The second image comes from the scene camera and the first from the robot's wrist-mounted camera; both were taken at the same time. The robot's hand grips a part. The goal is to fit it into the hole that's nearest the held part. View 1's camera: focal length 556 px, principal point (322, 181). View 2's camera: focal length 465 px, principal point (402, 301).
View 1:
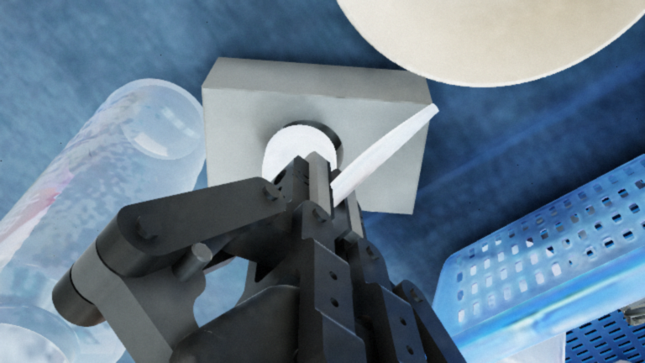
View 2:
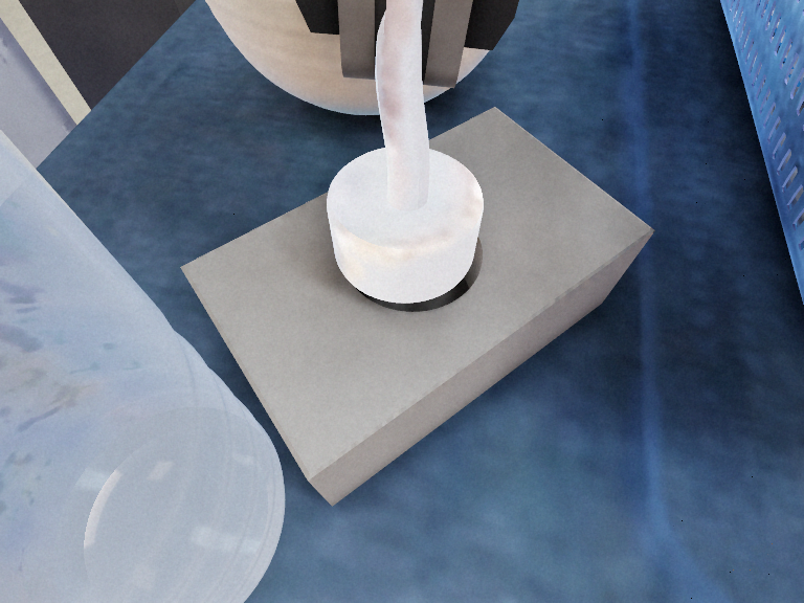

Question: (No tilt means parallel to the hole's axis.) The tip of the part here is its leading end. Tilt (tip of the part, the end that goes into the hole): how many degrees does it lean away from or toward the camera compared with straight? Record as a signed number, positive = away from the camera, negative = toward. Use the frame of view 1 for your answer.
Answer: 3°
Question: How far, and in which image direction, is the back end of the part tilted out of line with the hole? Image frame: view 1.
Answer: 2° to the right
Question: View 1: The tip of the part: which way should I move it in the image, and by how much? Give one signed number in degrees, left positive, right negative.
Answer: -2°
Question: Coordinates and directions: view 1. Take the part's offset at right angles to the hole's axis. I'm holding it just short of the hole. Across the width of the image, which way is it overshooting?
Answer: To the left.
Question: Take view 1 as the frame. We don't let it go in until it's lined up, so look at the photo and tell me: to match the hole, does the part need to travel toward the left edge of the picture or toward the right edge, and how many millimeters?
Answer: Toward the right edge, 2.5 mm
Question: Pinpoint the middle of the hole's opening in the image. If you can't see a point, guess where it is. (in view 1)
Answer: (306, 153)
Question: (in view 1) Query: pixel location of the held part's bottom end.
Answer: (300, 155)
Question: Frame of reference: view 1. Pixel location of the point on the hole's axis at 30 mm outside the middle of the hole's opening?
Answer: (301, 191)
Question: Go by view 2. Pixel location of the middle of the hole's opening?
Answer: (412, 250)
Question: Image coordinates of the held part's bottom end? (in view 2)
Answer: (404, 250)
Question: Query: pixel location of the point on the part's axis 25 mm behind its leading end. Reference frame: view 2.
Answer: (406, 158)
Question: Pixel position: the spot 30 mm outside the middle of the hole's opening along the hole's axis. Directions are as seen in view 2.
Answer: (416, 147)
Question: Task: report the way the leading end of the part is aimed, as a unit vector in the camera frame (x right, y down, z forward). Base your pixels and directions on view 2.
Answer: [-0.01, 0.57, 0.82]
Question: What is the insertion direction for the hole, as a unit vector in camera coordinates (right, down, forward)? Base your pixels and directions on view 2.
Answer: [0.00, 0.51, 0.86]
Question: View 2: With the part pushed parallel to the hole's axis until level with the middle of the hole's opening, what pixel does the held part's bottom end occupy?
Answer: (404, 256)
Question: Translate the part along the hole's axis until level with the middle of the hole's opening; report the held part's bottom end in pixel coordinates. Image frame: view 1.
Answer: (301, 153)
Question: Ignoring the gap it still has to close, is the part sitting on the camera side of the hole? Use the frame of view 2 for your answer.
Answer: Yes
